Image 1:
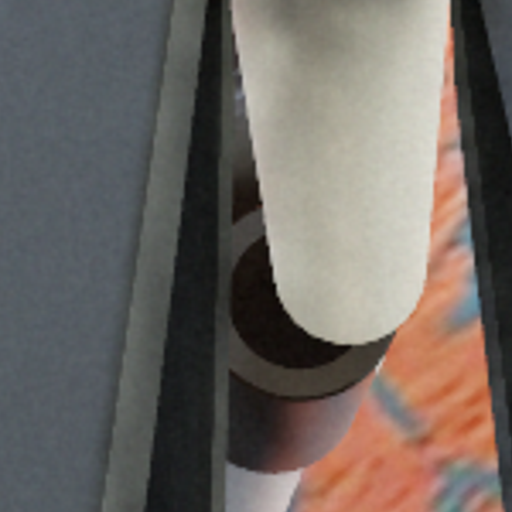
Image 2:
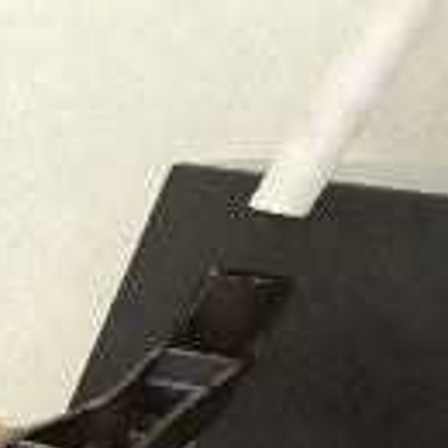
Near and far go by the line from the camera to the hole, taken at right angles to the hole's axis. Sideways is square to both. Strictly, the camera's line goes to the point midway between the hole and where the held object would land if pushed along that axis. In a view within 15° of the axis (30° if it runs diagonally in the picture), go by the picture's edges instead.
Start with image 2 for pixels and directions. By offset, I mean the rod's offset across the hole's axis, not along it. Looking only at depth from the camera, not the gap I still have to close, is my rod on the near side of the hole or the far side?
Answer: It's on the far side.
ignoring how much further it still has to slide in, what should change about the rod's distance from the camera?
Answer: make it closer
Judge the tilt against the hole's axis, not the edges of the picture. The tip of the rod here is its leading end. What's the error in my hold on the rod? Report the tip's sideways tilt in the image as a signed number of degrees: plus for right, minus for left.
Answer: -6°
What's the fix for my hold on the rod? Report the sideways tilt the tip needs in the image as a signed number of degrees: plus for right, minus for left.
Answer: 6°
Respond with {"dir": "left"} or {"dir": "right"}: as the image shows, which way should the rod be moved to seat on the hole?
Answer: {"dir": "right"}
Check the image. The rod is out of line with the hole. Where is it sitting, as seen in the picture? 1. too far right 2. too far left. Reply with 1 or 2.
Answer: 2
